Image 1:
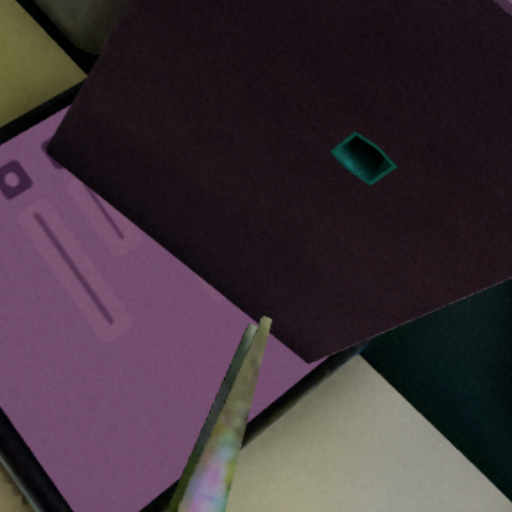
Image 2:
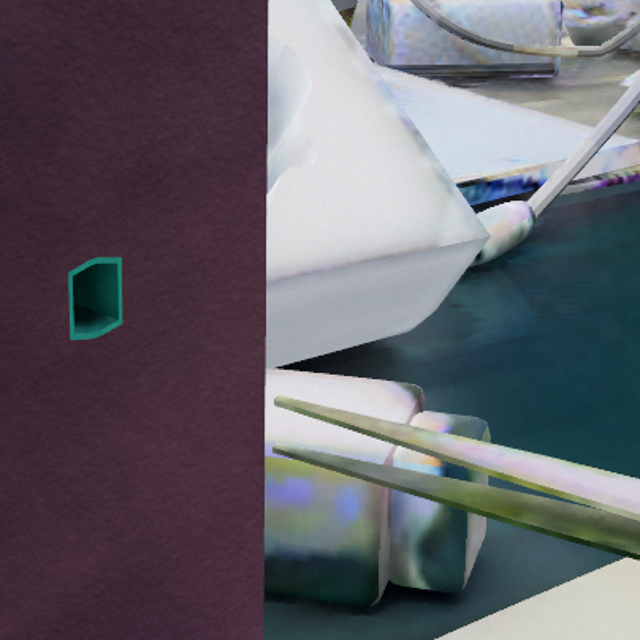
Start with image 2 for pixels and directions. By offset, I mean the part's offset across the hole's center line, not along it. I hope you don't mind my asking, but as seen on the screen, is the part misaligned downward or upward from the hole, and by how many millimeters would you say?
Downward, 5.7 mm

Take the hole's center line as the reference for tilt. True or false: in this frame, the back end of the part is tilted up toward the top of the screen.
True

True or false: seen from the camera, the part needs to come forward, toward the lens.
True

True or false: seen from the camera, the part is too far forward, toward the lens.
False

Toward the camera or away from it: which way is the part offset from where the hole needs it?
Away

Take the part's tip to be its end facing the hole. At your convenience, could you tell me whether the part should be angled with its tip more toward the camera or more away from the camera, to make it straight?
Away

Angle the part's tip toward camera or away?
away
